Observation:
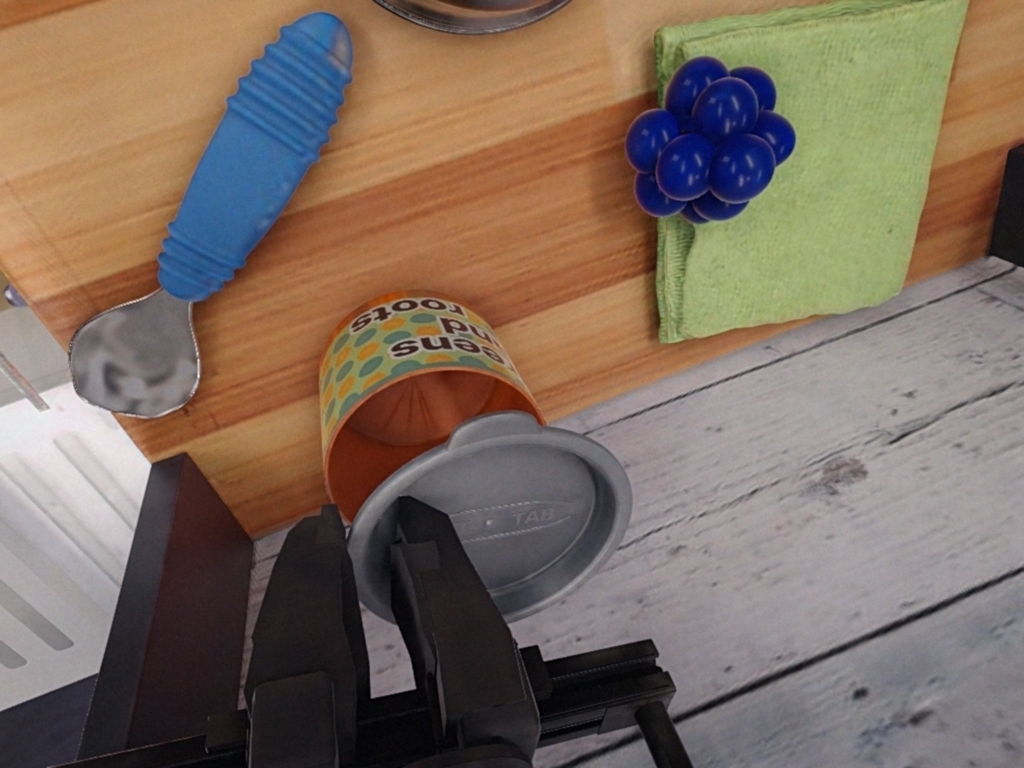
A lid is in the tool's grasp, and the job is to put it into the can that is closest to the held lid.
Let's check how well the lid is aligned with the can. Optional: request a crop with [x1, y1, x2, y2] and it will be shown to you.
[260, 270, 730, 740]
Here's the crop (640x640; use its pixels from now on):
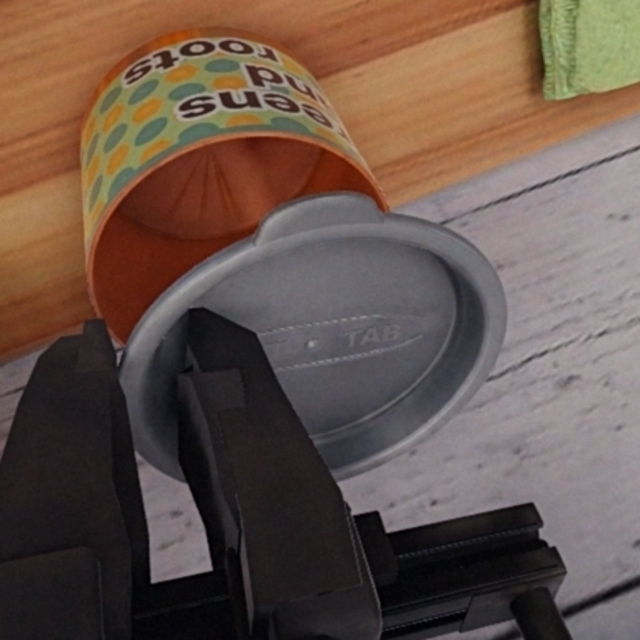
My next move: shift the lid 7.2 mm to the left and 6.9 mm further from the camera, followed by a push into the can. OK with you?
No. Tilt the lid's tail end 5 degrees nearer to the camera, pivoting on its leading end. Then make that move, and push it straight in.
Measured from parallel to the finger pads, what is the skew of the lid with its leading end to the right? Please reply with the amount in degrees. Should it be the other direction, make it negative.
0
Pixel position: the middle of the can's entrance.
[247, 266]
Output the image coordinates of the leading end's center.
[312, 343]
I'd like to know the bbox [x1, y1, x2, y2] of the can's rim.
[92, 136, 386, 375]
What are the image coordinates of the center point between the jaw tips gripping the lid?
[148, 370]
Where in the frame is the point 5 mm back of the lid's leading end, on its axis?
[319, 365]
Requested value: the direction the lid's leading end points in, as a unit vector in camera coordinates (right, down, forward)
[-0.27, -0.58, 0.77]
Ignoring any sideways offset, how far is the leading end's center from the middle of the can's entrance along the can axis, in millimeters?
33.0 mm
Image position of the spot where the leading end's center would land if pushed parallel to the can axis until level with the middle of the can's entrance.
[273, 230]
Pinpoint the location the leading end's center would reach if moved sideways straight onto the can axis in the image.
[280, 383]
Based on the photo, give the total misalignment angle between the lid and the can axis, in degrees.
5 degrees
